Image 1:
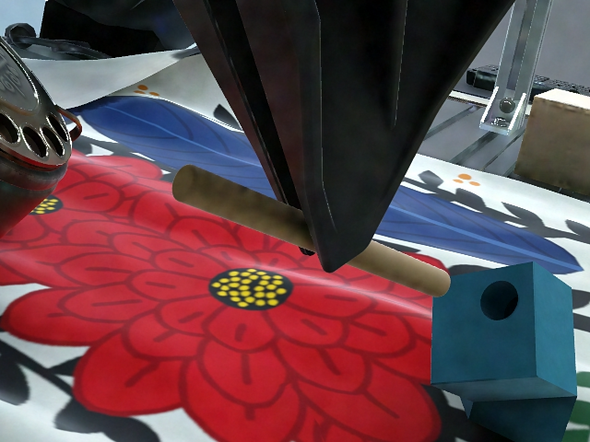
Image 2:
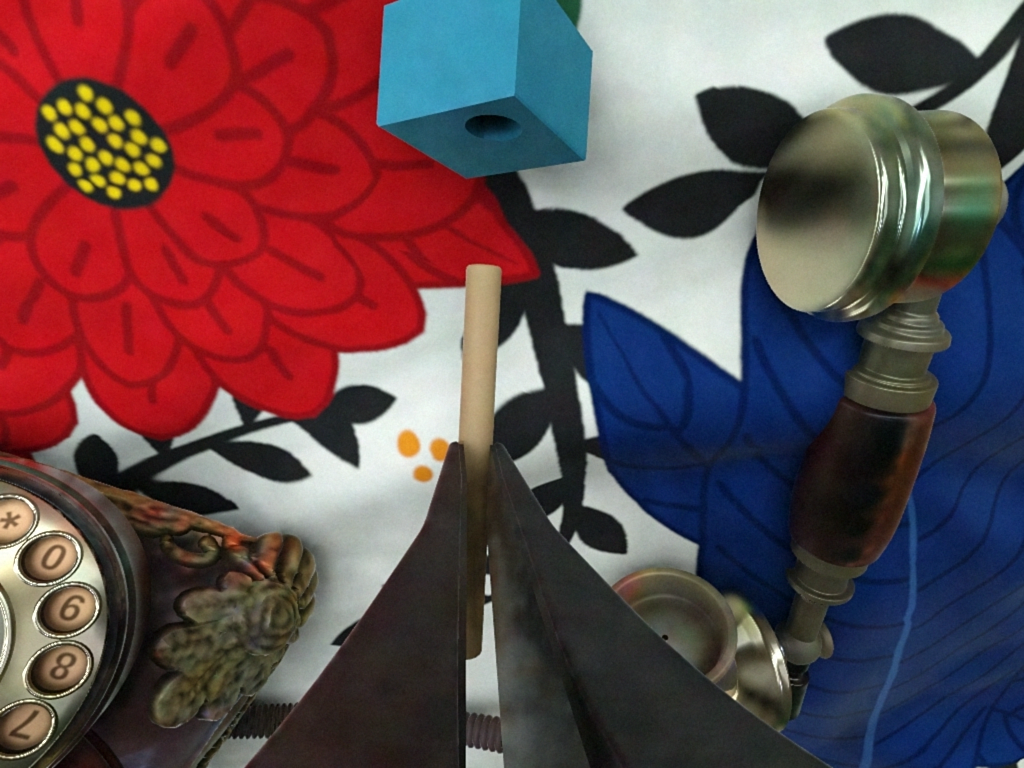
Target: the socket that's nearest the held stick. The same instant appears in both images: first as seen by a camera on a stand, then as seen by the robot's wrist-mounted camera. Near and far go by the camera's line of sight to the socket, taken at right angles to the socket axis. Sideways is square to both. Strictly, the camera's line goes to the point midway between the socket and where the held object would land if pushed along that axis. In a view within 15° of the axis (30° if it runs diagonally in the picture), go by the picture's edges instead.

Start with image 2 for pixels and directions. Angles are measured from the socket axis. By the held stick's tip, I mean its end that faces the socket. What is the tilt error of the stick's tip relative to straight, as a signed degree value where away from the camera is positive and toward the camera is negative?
-5°
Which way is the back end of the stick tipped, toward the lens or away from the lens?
Away from the lens
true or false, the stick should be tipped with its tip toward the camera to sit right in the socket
false
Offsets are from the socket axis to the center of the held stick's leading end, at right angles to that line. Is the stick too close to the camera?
No.
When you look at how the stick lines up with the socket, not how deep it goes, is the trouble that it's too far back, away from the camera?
Yes
